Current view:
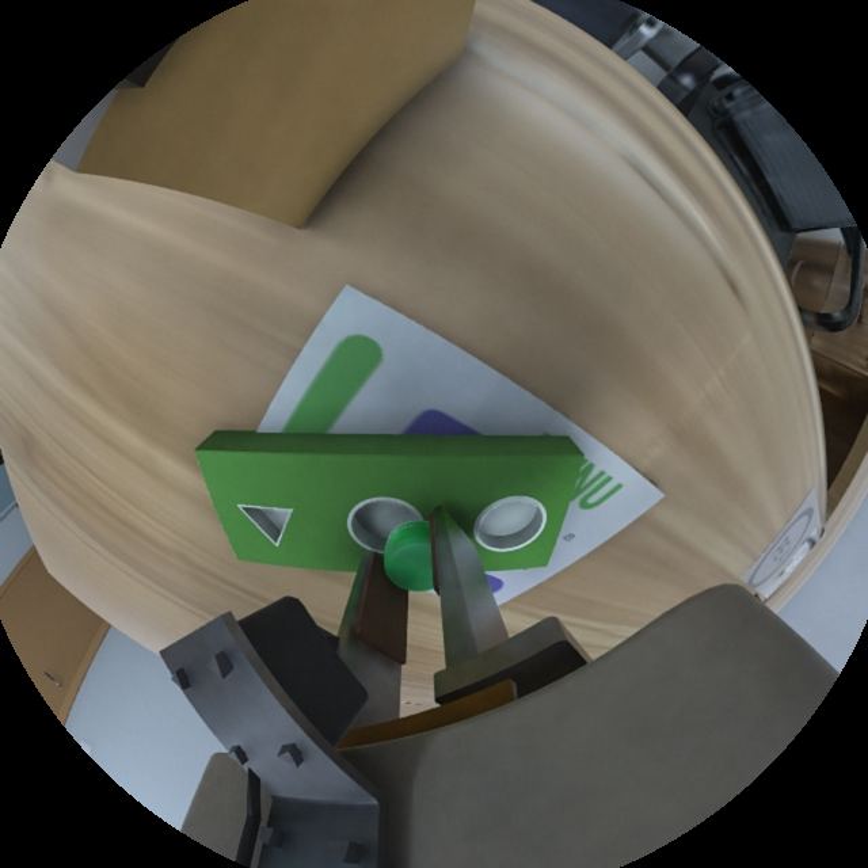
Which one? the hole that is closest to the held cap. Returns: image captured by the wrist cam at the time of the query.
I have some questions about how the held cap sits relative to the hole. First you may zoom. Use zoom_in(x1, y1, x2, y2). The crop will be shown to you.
zoom_in(320, 420, 520, 620)
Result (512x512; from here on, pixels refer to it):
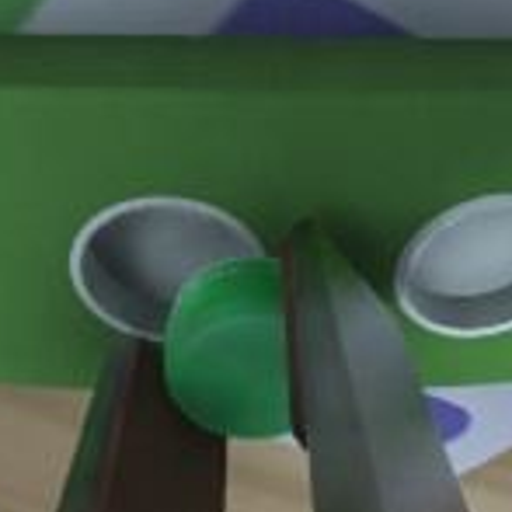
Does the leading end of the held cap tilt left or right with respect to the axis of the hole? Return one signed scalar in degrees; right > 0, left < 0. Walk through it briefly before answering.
Leading end at [253, 325]
10 mm back along its center line: [254, 360]
If it were straight, that would be at [254, 367]
The difference has a component of 0.2 px left
At about 6.04 px/mm, that's 0.2 / 6.04 = 0.0 mm
Its rear end leans asin(0.0 / 10) = 0° that way
So: 0
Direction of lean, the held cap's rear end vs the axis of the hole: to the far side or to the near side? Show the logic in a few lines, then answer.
Leading end at [253, 325]
10 mm back along its center line: [254, 360]
If it were straight, that would be at [254, 367]
The difference has a component of 6.8 px to the near side
At about 3.86 px/mm, that's 6.8 / 3.86 = 1.8 mm
Its rear end leans asin(1.8 / 10) = 10° that way, so its leading end points to the far side
So: Near side
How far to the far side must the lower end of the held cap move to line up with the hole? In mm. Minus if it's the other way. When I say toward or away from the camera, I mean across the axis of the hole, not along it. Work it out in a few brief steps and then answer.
Leading end at [253, 325], hole at [169, 275]
Gap along the axis ≈ 3.4 mm
Pushed straight in, it lands at [253, 311]
Its miss has a component of 32.2 px to the far side
Scale that way ≈ 4.02 px/mm
Offset = 32.2 / 4.02 = 8.0 mm
So: -8.0
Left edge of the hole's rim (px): [80, 269]
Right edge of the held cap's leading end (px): [336, 327]
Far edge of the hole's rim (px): [169, 335]
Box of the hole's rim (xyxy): [80, 206, 258, 335]
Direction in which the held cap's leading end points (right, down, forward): [-0.06, -0.28, 0.96]
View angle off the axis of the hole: 43°
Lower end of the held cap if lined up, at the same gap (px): [167, 289]
